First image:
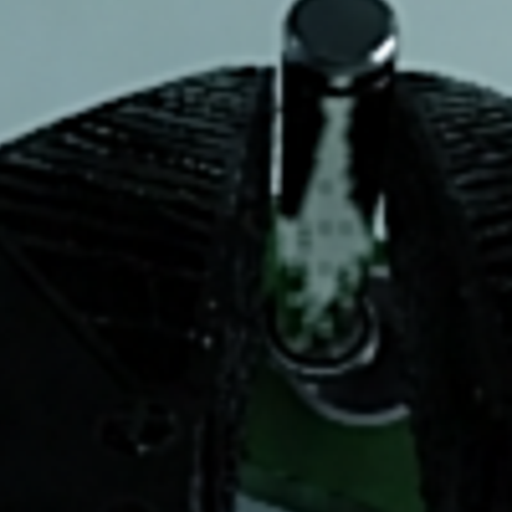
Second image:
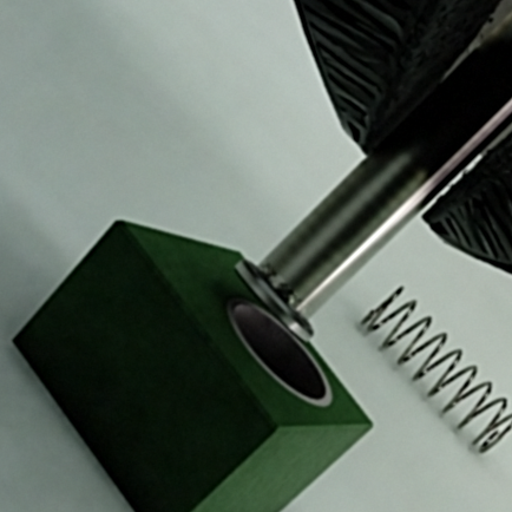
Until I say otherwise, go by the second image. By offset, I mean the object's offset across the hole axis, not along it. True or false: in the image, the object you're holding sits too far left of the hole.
True

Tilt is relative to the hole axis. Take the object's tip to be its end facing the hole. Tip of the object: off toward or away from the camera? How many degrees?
Toward, 12°

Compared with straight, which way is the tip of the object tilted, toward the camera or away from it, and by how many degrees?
Toward the camera, 12°
